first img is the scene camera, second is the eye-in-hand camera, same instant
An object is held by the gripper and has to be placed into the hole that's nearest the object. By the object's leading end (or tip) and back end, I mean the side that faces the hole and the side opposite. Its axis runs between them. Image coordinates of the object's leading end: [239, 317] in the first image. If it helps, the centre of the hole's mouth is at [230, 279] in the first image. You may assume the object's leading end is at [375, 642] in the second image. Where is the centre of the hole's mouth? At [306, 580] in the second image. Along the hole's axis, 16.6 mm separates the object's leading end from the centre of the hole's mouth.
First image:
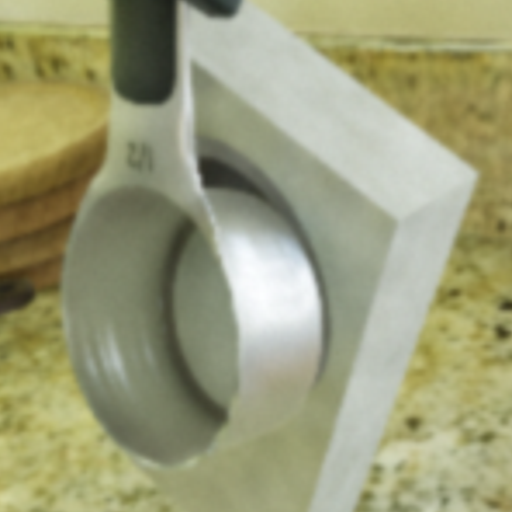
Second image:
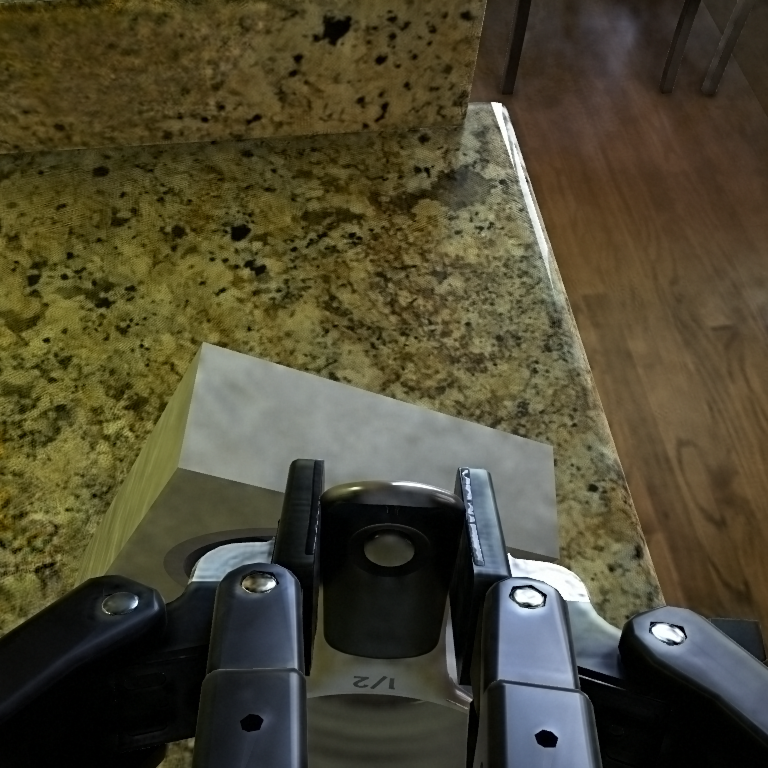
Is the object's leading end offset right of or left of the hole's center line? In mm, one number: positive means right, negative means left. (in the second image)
+21.2
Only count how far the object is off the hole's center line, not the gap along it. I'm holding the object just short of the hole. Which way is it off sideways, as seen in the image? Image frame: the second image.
Right.
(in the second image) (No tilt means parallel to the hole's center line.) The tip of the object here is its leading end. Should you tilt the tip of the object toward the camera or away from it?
toward
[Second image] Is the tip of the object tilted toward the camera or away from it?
away
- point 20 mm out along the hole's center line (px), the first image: [181, 306]
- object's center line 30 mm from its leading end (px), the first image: [157, 330]
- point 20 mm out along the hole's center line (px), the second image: [298, 650]
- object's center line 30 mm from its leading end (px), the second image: [371, 747]
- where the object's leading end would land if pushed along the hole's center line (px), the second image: [378, 584]
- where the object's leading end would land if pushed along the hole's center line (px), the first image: [279, 293]
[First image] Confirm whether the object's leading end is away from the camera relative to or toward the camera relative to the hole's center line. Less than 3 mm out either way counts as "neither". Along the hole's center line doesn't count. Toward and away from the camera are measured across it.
toward
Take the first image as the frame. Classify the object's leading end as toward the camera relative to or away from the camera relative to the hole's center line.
toward
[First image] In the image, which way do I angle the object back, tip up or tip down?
Tip up
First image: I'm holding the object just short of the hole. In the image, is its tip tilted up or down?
Down
